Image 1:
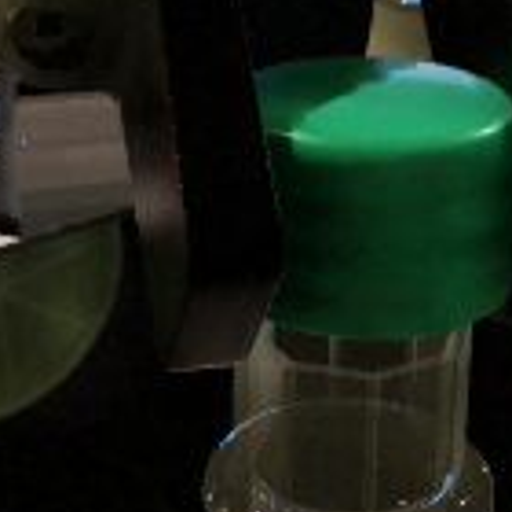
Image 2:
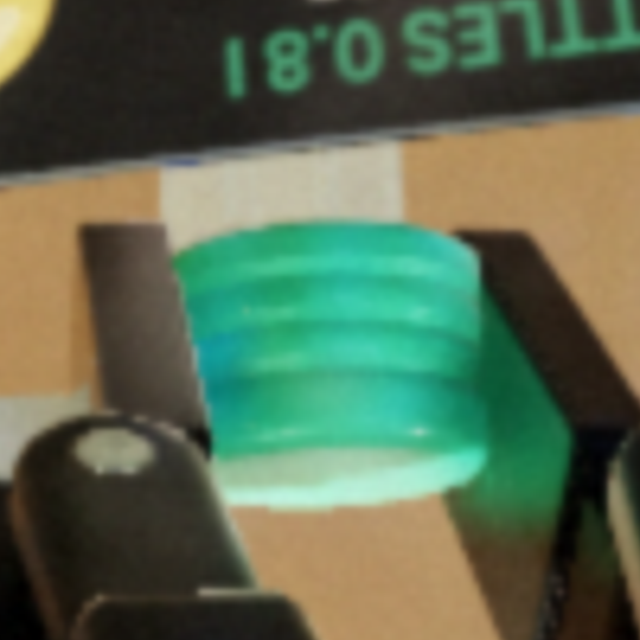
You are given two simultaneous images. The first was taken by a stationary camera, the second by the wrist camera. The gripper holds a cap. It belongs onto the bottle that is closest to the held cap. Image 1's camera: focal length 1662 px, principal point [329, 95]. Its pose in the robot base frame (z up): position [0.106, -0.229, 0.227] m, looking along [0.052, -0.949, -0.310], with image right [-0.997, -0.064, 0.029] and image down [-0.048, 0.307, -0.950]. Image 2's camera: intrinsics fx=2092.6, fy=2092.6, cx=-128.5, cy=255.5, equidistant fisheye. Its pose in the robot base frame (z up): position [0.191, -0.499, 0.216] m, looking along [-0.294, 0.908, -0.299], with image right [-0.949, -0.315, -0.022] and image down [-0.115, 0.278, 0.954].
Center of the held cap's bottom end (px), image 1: [364, 279]
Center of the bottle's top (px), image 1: [354, 323]
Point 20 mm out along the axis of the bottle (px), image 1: [363, 100]
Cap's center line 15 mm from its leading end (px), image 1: [371, 115]
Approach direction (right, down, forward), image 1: [-0.03, 0.95, 0.31]
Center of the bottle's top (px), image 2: [286, 251]
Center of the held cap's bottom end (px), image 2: [317, 267]
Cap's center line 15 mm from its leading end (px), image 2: [325, 454]
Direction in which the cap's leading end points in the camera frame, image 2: [0.02, -0.95, 0.31]
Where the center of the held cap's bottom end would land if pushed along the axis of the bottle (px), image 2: [316, 238]
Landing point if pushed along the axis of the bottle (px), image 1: [363, 304]
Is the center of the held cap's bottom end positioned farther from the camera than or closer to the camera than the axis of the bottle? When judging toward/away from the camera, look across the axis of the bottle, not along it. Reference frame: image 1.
Farther
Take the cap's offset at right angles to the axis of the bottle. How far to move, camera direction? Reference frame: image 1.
4 mm toward the camera.
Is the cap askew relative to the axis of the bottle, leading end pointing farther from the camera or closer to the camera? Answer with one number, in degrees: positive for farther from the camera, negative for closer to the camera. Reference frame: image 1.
-0.5
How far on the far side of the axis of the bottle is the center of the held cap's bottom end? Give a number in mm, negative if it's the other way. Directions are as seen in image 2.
-3
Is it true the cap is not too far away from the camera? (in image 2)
Yes
